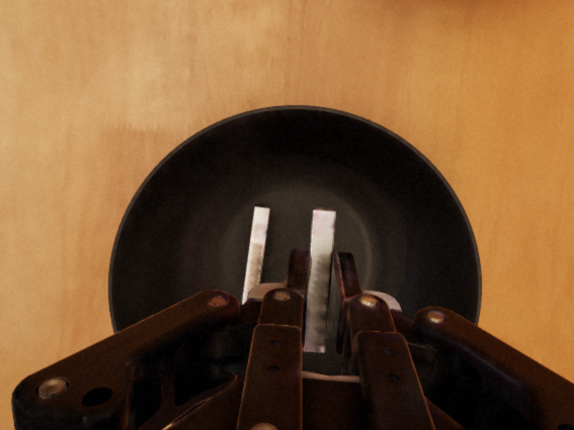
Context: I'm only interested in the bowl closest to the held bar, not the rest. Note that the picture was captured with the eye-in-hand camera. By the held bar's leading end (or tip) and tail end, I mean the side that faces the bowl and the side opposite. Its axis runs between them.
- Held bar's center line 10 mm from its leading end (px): (319, 280)
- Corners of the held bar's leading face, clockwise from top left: (312, 207), (334, 208), (324, 342), (302, 340)
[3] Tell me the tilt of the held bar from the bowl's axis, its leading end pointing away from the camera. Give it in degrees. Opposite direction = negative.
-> 4
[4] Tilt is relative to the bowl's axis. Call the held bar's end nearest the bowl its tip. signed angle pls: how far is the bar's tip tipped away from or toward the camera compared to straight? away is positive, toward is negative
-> +4°
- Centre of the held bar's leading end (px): (318, 274)
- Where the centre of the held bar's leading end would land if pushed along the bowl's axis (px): (316, 266)
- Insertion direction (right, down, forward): [-0.02, -0.09, 1.00]
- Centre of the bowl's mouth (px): (296, 293)
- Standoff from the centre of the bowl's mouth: 13.8 mm
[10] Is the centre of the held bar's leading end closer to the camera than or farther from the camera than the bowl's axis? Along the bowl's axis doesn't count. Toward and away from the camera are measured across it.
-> Closer
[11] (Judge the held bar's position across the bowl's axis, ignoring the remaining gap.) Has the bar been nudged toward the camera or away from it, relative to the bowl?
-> Toward it
